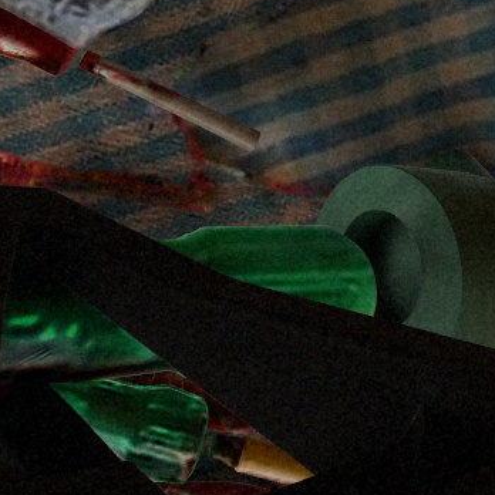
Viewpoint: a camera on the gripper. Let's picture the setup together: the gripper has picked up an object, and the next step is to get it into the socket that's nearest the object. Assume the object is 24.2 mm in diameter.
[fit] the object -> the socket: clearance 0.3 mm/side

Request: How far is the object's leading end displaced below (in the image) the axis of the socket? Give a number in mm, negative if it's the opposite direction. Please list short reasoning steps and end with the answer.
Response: Leading end at [346, 287], socket at [377, 268]
Gap along the axis ≈ 14.8 mm
Pushed straight in, it lands at [395, 283]
Its miss has a component of 16.7 px down in the image
Scale that way ≈ 4.92 px/mm
Offset = 16.7 / 4.92 = 3.4 mm
So: 3.4
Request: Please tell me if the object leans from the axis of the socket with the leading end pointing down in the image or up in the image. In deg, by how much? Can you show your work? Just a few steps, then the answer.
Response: Leading end at [346, 287]
50 mm back along its center line: [104, 310]
If it were straight, that would be at [105, 308]
The difference has a component of 2.1 px down in the image
At about 7.41 px/mm, that's 2.1 / 7.41 = 0.3 mm
Its tail end leans asin(0.3 / 50) = 0° that way
So: 0°
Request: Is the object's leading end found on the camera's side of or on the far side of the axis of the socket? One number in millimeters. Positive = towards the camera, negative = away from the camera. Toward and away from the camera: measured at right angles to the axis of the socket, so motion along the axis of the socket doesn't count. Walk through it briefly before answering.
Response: Leading end at [346, 287], socket at [377, 268]
Gap along the axis ≈ 14.8 mm
Pushed straight in, it lands at [395, 283]
Its miss has a component of 16.7 px towards the camera
Scale that way ≈ 3.46 px/mm
Offset = 16.7 / 3.46 = 4.8 mm
So: 4.8
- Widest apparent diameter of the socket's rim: 120 px
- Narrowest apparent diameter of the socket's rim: 84 px
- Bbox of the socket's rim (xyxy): [337, 210, 422, 329]
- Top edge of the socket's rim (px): [371, 210]
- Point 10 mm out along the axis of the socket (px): [345, 269]
